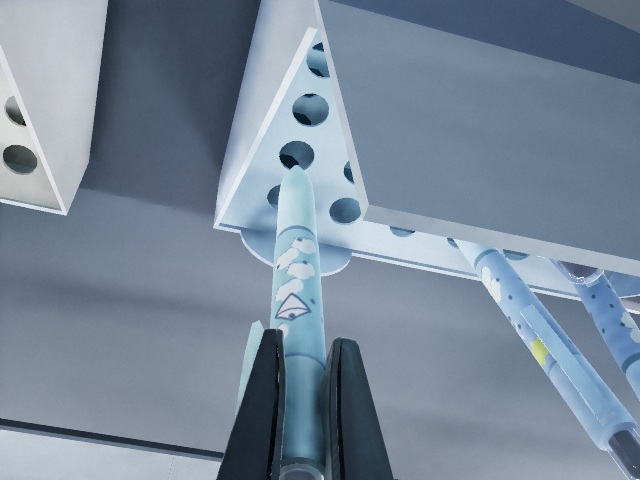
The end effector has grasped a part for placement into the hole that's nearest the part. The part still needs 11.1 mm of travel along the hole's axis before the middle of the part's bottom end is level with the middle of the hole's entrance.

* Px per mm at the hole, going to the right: 3.1
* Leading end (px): (296, 168)
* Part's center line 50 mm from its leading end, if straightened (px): (296, 268)
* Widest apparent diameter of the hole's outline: 36 px
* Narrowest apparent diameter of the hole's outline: 31 px
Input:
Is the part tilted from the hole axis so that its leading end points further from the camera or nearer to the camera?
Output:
Further
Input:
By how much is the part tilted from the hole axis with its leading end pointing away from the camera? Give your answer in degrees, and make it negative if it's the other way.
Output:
9
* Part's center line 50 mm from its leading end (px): (296, 243)
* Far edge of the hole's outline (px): (296, 171)
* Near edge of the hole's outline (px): (296, 140)
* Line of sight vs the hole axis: 30 degrees
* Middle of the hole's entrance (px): (296, 156)
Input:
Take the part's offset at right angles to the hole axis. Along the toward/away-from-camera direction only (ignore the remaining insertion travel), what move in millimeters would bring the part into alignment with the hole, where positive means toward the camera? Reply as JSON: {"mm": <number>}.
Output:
{"mm": -2.0}
